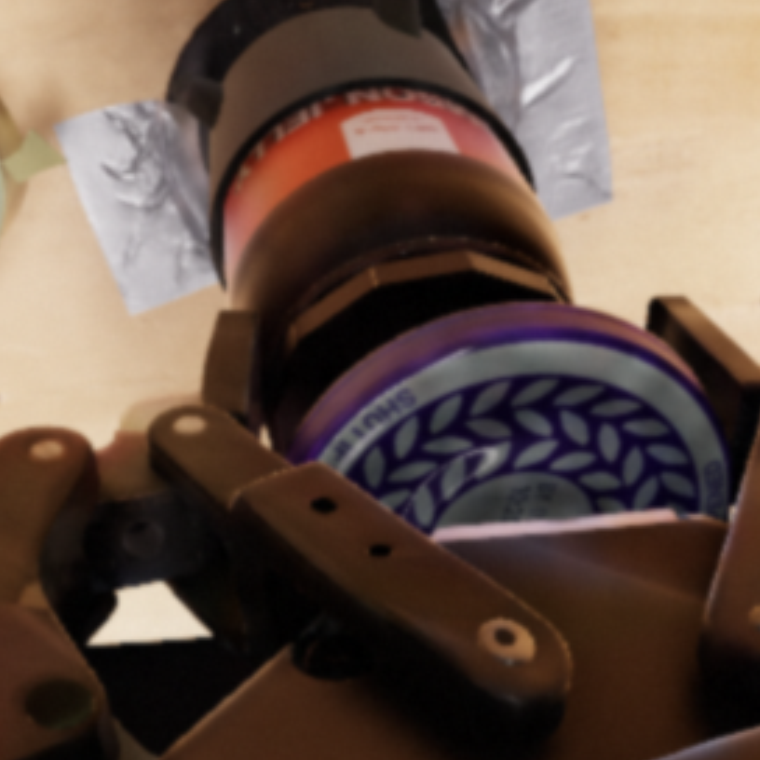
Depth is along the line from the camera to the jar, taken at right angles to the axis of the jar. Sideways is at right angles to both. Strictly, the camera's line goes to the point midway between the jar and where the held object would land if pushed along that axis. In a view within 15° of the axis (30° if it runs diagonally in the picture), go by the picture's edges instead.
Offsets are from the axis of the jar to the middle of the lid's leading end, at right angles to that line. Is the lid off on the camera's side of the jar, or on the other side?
the camera's side

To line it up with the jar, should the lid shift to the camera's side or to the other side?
the other side

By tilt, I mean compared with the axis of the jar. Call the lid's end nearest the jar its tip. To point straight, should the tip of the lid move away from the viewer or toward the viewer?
toward

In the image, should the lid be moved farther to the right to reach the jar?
No

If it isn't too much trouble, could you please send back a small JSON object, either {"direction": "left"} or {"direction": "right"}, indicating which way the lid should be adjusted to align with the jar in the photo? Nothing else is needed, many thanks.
{"direction": "left"}
